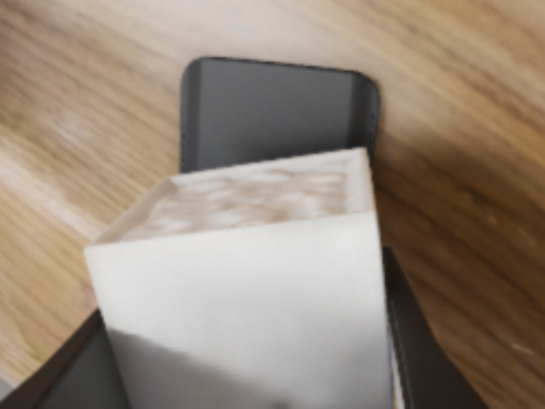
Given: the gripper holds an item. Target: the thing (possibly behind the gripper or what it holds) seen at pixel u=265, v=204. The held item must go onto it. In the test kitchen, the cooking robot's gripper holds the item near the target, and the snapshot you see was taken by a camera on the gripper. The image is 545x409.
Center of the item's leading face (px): (279, 258)
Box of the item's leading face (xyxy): [163, 146, 387, 350]
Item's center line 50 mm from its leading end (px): (249, 357)
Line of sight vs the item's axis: 23 deg
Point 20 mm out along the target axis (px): (247, 225)
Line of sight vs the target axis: 24 deg
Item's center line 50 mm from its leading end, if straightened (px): (216, 360)
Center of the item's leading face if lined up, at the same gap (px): (232, 244)
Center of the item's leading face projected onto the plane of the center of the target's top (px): (305, 215)
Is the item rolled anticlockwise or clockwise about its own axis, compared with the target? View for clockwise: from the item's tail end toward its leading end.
Anticlockwise
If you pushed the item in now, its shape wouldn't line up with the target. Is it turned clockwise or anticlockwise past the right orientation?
It's turned anticlockwise past it.
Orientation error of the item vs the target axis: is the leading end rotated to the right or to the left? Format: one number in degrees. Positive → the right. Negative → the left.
-7
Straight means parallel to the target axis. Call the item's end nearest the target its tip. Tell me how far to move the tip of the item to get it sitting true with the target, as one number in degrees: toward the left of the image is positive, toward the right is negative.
-7°
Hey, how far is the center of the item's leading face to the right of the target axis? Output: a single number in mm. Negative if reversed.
13
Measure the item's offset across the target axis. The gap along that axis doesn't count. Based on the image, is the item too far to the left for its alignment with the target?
No
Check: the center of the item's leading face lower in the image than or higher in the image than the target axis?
Lower
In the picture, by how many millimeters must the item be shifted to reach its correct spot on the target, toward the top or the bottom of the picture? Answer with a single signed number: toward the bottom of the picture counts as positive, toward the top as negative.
-2 mm
